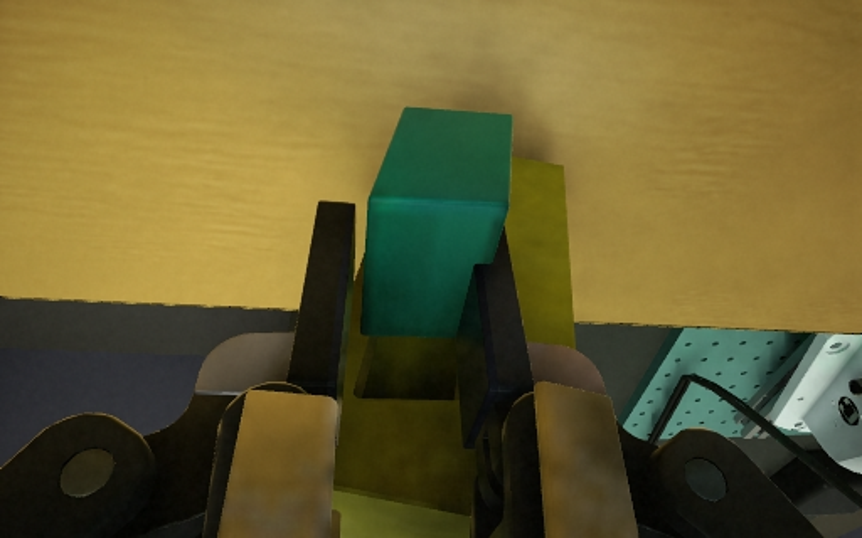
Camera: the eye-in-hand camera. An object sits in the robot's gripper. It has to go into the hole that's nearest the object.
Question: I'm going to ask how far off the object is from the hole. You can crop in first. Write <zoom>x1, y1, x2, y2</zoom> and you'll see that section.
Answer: <zoom>190, 90, 560, 460</zoom>
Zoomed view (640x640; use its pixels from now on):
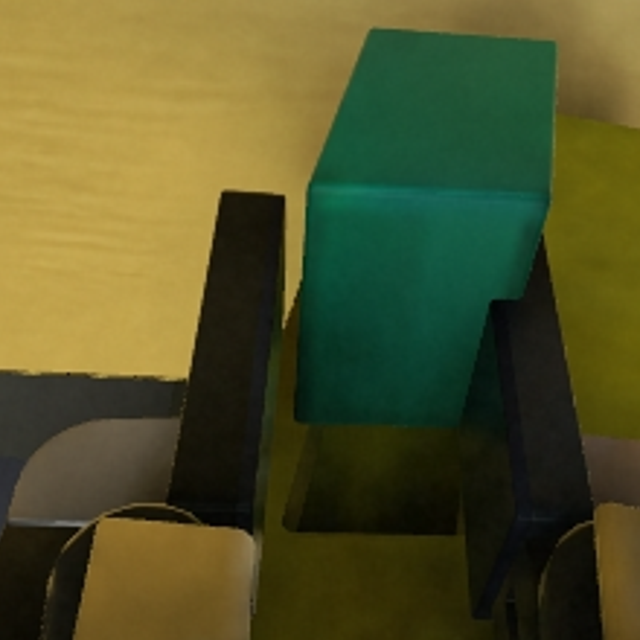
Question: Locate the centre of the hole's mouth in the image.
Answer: x=394, y=429
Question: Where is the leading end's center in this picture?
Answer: x=407, y=335
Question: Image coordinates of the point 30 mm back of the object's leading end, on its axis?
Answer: x=435, y=131
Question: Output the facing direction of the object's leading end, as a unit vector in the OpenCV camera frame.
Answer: [-0.10, 0.72, 0.69]
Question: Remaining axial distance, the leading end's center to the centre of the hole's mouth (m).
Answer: 0.0166 m
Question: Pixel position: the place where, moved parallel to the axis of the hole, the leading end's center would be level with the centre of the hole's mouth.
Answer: x=395, y=413
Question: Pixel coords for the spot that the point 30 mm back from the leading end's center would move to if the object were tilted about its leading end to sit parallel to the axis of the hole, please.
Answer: x=438, y=140
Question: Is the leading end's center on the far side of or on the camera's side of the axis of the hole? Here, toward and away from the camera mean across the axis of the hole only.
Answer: far side
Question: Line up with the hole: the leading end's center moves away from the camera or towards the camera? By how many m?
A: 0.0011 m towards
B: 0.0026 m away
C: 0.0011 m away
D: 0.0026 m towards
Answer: D
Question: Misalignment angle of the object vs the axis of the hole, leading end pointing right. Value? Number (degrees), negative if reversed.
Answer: 1
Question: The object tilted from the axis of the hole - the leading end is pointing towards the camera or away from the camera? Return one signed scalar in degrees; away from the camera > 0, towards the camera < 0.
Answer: -3
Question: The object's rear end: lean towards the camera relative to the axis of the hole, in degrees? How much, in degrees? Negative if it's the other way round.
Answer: -3
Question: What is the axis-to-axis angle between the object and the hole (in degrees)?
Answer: 3°
